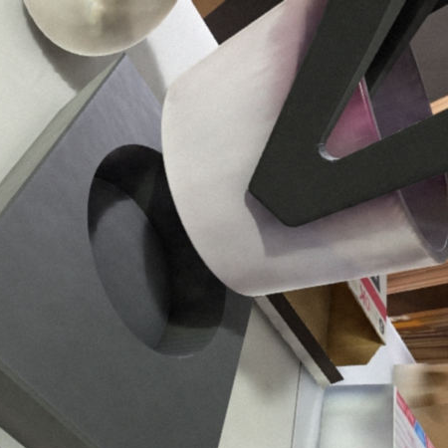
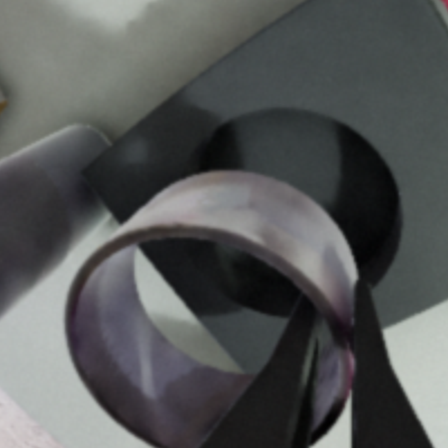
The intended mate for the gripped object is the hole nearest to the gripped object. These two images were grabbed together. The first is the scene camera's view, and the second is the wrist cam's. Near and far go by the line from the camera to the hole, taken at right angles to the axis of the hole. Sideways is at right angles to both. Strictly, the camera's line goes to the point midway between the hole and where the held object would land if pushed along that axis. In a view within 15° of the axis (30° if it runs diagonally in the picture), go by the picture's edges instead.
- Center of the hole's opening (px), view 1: (166, 248)
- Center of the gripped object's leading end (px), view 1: (232, 182)
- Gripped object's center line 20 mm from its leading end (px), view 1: (300, 154)
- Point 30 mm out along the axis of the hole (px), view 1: (252, 218)
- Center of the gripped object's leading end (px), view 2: (236, 286)
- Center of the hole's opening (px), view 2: (285, 221)
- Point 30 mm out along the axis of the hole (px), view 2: (270, 261)
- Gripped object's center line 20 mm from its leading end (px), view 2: (221, 319)
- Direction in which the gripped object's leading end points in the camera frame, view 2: [0.13, -0.49, 0.86]
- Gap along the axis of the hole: 0.022 m
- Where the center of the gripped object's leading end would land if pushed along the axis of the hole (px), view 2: (250, 255)
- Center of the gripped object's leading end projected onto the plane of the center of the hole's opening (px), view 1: (173, 208)
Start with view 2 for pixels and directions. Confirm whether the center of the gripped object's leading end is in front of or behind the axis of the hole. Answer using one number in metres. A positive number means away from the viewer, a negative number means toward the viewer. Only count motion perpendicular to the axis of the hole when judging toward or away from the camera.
0.018
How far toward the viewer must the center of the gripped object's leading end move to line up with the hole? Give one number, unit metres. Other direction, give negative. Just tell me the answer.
0.018
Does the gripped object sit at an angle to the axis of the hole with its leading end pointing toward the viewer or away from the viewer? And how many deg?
2° away
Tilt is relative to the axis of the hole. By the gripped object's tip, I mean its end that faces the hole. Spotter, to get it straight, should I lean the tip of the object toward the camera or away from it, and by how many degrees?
Toward the camera, 2°
